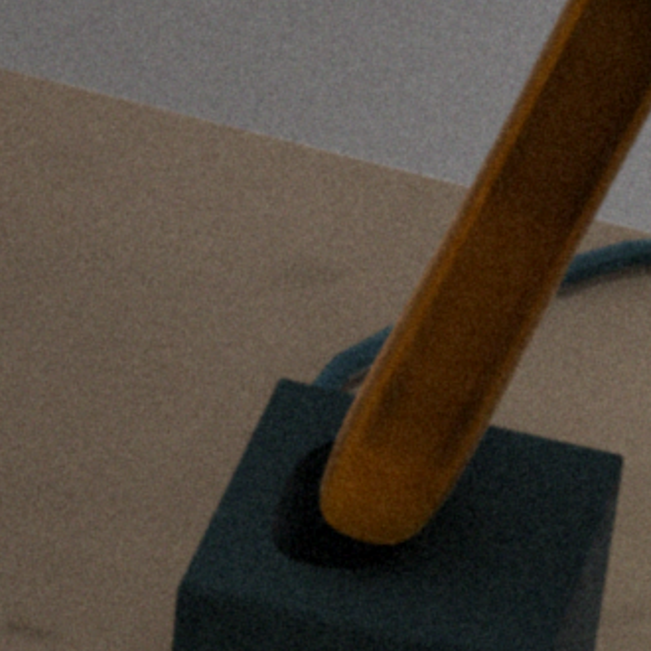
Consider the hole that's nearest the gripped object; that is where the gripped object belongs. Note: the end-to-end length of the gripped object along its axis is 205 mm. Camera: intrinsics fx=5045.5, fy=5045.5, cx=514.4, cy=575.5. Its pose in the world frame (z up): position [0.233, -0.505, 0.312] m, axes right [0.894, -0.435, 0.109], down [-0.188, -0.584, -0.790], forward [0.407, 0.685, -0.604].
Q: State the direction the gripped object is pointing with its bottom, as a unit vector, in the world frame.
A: [-0.29, 0.12, -0.95]
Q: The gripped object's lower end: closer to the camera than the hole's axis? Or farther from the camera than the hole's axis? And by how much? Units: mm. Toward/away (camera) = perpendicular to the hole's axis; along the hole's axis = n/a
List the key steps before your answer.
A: Bottom at (364, 512), hole at (350, 502)
Gap along the axis ≈ 1.3 mm
Pushed straight in, it lands at (363, 524)
Its miss has a component of 19.7 px closer to the camera
Scale that way ≈ 6.78 px/mm
Offset = 19.7 / 6.78 = 2.9 mm
=> closer, 2.9 mm
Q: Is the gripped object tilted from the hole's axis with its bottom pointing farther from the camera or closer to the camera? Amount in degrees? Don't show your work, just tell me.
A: closer, 2°
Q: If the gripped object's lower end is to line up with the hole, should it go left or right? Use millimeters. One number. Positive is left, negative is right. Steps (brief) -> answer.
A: Bottom at (364, 512), hole at (350, 502)
Gap along the axis ≈ 1.3 mm
Pushed straight in, it lands at (363, 524)
Its miss has a component of 14.9 px right
Scale that way ≈ 11.36 px/mm
Offset = 14.9 / 11.36 = 1.3 mm
=> 1.3
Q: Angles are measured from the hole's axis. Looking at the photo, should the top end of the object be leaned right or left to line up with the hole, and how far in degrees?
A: Left, 18°
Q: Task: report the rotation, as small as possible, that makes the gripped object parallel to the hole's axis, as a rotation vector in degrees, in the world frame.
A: [-7, -17, 0]
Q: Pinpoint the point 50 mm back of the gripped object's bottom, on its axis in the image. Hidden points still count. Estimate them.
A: (606, 61)
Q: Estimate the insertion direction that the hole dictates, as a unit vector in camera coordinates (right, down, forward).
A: [-0.11, 0.79, 0.60]
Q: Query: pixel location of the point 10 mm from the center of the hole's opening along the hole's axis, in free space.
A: (361, 411)
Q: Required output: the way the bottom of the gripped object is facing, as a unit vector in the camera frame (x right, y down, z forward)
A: [-0.41, 0.74, 0.54]
